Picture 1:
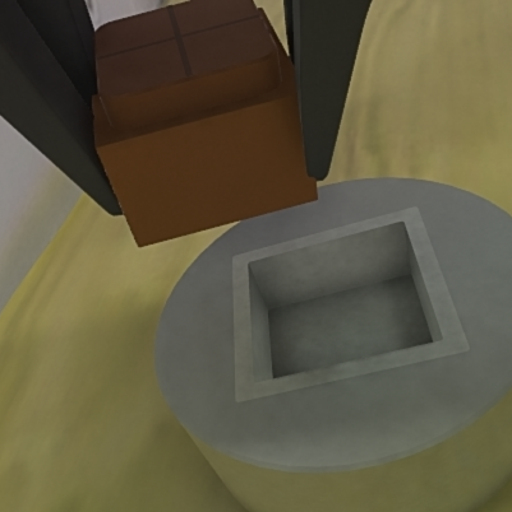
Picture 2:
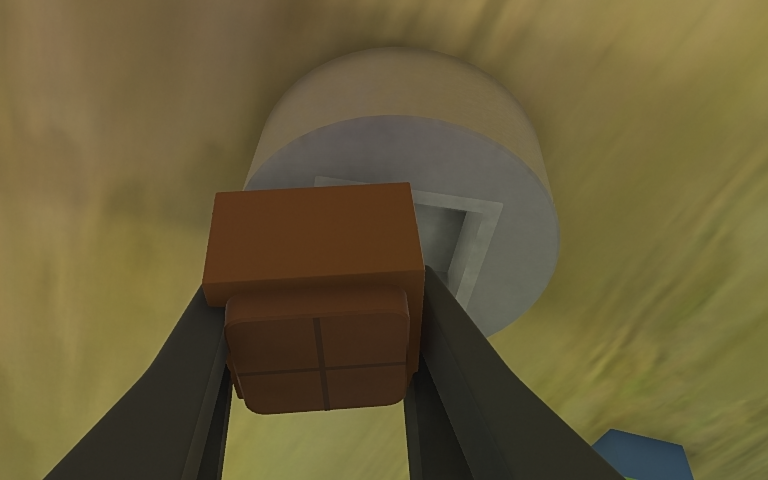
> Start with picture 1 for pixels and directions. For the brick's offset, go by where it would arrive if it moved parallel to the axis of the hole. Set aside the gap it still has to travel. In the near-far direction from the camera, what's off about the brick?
It's too far from the camera.

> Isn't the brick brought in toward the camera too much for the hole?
No

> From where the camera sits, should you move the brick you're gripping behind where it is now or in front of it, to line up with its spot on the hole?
In front

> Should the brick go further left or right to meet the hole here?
right

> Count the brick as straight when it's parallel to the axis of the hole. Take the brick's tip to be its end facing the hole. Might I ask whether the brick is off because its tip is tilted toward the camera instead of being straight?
No

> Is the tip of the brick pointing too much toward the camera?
No

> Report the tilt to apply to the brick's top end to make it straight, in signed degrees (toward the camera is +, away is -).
-4°

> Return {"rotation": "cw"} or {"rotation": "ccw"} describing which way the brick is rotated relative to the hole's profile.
{"rotation": "ccw"}

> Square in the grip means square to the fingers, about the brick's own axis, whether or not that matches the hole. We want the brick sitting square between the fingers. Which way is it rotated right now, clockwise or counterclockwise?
Right now it's rotated counterclockwise, by 9°.

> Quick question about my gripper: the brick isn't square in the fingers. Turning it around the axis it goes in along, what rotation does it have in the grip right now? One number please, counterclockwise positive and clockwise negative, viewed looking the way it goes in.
9°

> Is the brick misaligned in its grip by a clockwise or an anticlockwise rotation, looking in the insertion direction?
Anticlockwise

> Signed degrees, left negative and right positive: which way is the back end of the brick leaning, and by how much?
+7°

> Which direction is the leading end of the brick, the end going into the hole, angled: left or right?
left

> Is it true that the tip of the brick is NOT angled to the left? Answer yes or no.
no
